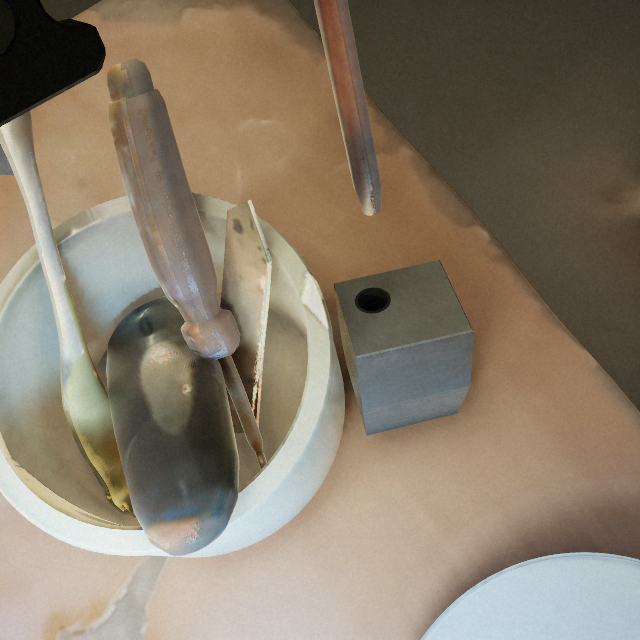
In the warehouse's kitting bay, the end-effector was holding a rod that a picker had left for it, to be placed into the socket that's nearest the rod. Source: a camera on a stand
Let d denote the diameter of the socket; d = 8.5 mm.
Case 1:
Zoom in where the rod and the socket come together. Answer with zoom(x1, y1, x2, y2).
zoom(260, 50, 550, 340)
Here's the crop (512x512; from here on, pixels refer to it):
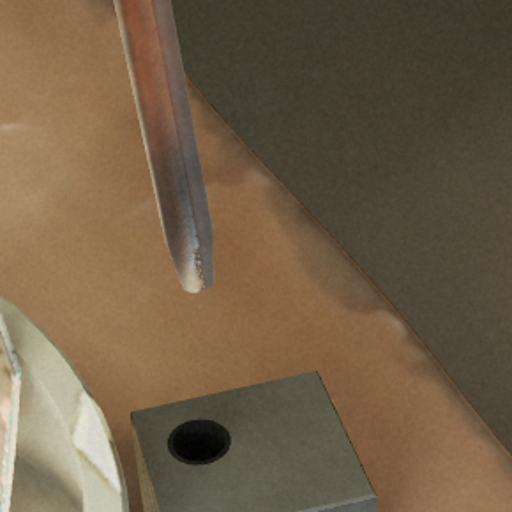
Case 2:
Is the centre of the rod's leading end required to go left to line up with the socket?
Yes
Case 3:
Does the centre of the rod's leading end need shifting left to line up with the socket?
Yes
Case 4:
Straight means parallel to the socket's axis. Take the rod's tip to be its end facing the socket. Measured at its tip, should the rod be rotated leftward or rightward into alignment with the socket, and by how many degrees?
Leftward, 6°
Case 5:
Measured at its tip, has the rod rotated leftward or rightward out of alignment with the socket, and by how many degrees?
Rightward, 6°
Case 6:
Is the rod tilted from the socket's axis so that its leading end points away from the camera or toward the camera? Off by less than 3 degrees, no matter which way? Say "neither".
Toward
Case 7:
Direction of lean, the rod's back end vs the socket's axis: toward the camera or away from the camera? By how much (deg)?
Away, 7 degrees
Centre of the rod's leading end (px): [198, 283]
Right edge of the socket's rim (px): [225, 439]
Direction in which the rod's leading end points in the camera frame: [0.21, 0.75, 0.63]
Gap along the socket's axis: 31.8 mm
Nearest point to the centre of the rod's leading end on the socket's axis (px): [185, 288]
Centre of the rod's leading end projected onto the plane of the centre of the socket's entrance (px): [210, 437]
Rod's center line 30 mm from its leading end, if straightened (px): [184, 98]
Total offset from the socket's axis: 2.1 mm
